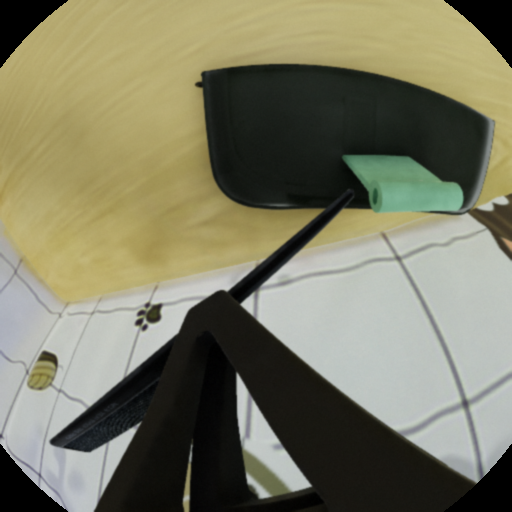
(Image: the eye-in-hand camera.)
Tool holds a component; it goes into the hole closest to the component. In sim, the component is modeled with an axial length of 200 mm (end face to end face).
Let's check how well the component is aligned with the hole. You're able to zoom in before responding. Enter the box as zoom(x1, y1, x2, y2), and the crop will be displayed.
zoom(280, 140, 390, 250)
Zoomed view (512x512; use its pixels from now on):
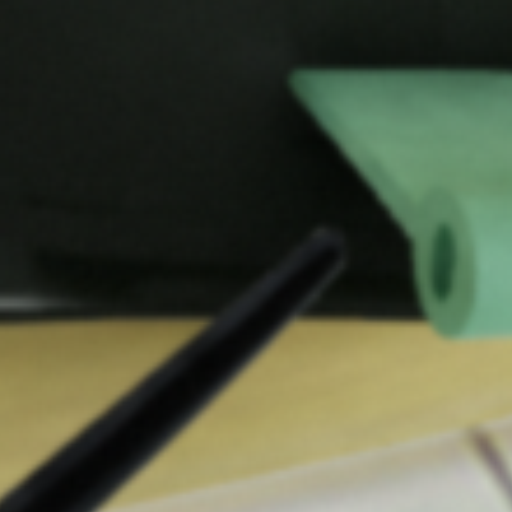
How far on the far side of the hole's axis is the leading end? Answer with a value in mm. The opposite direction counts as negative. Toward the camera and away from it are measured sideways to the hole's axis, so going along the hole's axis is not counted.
1.4
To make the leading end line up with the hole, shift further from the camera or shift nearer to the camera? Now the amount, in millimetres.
nearer, 1.4 mm
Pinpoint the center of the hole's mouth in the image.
[442, 262]
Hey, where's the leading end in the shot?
[340, 241]
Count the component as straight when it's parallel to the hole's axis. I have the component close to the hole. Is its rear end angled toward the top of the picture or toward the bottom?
Bottom
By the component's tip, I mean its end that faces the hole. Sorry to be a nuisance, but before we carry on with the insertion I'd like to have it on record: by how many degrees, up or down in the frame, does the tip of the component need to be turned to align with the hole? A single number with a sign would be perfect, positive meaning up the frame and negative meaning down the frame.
-29°
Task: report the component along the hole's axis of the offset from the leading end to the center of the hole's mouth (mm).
9.1 mm
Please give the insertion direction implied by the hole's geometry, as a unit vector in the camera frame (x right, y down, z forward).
[0.99, -0.09, -0.13]
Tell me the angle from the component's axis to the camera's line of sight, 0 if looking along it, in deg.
51°
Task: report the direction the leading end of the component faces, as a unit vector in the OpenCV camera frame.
[0.76, -0.64, 0.16]
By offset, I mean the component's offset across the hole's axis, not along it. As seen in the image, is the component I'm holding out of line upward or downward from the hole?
upward
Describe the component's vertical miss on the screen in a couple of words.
Too far up
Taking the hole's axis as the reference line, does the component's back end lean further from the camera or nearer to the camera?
nearer
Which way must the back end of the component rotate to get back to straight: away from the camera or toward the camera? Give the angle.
Away from the camera, 26°
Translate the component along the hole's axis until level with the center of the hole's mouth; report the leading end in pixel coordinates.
[434, 238]
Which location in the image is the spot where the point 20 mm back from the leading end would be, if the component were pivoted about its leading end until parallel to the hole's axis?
[112, 255]
